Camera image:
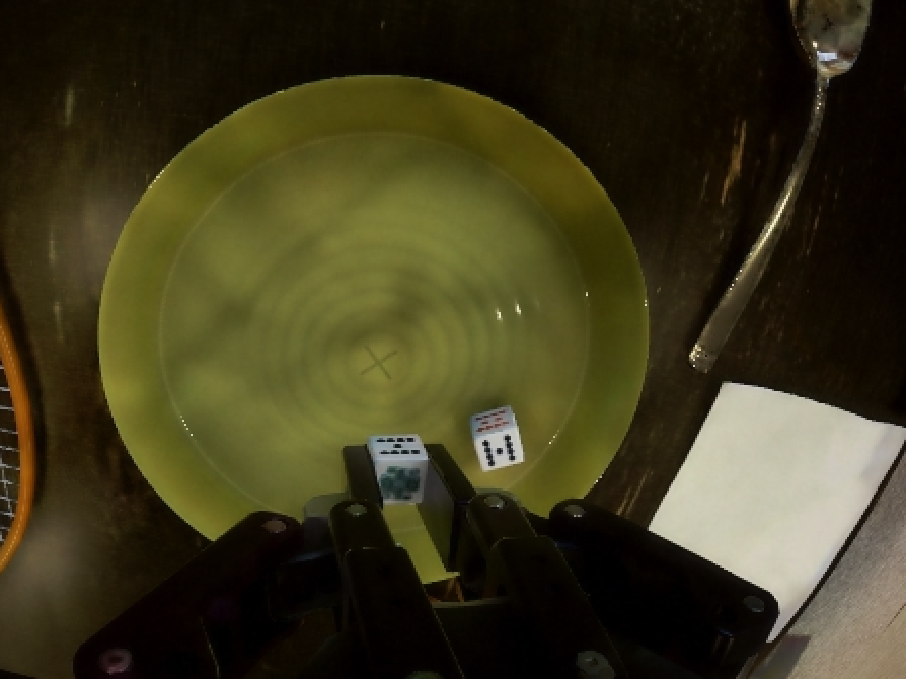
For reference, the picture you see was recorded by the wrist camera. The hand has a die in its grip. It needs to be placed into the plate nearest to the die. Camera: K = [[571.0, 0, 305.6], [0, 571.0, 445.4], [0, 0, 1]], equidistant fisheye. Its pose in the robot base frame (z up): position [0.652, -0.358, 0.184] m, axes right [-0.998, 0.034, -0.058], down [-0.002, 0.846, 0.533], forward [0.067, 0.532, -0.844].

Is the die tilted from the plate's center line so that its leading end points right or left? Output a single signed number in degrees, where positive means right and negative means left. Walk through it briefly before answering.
Leading end at (390, 456)
10 mm back along its center line: (396, 474)
If it were straight, that would be at (393, 475)
The difference has a component of 3.2 px right
At about 3.43 px/mm, that's 3.2 / 3.43 = 0.9 mm
Its tail end leans asin(0.9 / 10) = 5° that way, so its leading end points left
Answer: -5
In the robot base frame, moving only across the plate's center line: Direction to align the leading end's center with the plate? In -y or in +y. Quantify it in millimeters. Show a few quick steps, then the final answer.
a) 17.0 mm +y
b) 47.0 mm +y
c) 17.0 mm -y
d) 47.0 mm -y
Move right ≈ -0.3 mm, along [-0.99, -0.15, 0.00]
Move away from the camera ≈ -17.2 mm, along [-0.15, 0.99, 0.00]
y: -0.3 × -0.15 + -17.2 × 0.99 = -17.0 mm
Answer: c
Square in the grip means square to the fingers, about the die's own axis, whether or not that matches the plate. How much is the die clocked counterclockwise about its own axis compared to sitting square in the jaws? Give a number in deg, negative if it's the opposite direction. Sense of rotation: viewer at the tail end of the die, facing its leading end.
-1
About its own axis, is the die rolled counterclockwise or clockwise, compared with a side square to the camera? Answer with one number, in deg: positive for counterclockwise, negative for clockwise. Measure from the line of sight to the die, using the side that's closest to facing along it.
-20
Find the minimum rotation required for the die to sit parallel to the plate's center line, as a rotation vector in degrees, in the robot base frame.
[-2, 5, 0]
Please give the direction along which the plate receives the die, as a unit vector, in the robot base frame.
[0.00, 0.00, -1.00]
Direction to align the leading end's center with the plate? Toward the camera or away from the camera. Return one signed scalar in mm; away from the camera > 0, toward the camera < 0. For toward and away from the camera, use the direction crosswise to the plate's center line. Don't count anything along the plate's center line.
-17.2
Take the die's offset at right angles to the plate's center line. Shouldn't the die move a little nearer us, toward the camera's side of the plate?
Yes
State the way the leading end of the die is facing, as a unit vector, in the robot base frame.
[0.09, 0.04, -1.00]
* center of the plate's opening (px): (380, 378)
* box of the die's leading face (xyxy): [363, 432, 419, 478]
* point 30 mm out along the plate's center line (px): (386, 426)
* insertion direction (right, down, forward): [0.06, -0.53, 0.84]
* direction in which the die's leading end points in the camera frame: [-0.03, -0.50, 0.86]
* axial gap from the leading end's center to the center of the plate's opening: 19.1 mm
